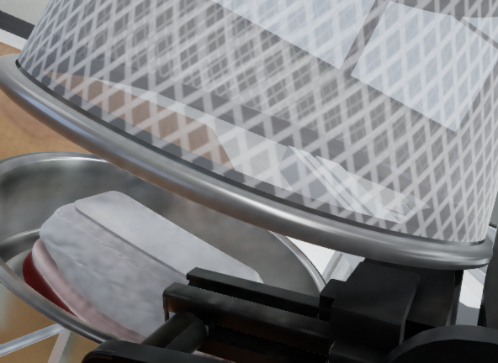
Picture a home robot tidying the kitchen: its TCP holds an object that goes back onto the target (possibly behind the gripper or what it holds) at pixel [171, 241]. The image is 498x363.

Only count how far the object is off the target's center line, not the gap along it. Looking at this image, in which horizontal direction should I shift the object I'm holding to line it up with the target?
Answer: To the left.
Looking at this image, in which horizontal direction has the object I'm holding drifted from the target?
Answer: To the right.
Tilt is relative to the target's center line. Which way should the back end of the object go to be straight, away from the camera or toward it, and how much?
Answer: Toward the camera, 4 degrees.
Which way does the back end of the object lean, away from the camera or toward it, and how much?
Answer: Away from the camera, 4 degrees.
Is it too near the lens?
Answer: Yes
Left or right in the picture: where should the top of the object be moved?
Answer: Right
